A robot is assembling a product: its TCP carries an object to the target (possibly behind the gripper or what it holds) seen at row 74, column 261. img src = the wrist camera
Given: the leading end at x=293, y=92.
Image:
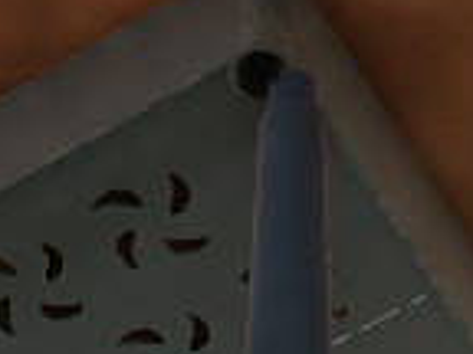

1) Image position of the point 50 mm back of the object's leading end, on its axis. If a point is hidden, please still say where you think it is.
x=292, y=195
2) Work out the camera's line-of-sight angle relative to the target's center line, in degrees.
25.1°
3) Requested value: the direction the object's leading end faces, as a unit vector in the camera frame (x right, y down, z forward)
[-0.07, -0.50, 0.86]
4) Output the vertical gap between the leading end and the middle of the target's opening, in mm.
1 mm
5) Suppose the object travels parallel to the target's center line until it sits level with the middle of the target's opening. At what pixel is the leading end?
x=293, y=90
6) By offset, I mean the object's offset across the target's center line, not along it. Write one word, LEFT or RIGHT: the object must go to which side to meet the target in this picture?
LEFT
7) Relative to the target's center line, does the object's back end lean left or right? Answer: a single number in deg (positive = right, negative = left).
-0.9
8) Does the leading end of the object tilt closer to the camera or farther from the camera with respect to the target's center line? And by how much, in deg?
closer, 1.2°
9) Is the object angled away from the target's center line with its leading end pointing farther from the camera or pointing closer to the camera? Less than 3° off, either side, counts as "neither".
neither
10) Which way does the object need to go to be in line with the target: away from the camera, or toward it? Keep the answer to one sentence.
It needs to go toward the camera.
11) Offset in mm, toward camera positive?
-4 mm
